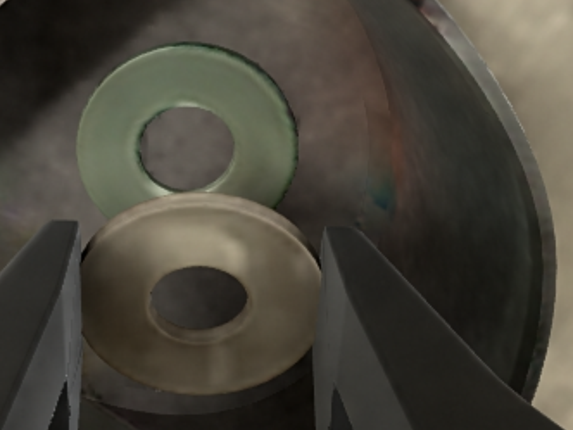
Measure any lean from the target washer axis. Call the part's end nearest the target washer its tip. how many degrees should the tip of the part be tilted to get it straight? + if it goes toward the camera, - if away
-11.9°

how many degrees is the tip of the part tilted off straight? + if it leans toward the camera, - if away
+11.9°

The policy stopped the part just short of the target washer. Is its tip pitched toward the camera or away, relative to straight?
Its tip is pitched toward the camera.

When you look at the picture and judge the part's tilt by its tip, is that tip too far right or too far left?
The tip is too far right.

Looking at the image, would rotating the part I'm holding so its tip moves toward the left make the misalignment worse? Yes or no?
No

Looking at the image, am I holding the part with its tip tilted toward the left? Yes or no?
No
